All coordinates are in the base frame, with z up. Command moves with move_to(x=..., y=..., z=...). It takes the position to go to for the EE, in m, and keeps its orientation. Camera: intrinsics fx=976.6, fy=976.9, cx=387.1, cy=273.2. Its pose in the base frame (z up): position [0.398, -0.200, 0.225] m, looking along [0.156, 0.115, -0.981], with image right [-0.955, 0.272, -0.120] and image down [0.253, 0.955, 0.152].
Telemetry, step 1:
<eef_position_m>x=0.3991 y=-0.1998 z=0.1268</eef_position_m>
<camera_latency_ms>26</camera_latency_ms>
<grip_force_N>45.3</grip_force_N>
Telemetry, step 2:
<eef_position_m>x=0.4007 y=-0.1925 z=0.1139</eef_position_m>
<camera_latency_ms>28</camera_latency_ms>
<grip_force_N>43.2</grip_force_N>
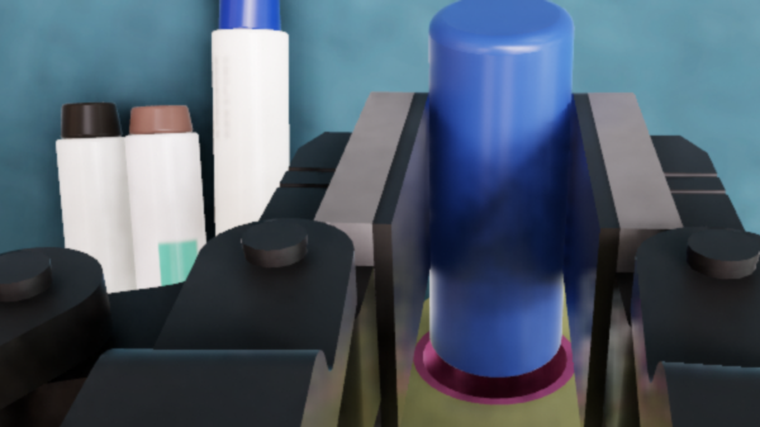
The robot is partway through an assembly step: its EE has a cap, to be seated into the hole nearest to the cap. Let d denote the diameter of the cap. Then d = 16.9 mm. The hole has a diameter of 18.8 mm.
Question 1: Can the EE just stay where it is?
move_to(x=0.4007, y=-0.1925, z=0.1139)

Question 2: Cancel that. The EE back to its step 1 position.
move_to(x=0.3991, y=-0.1998, z=0.1268)
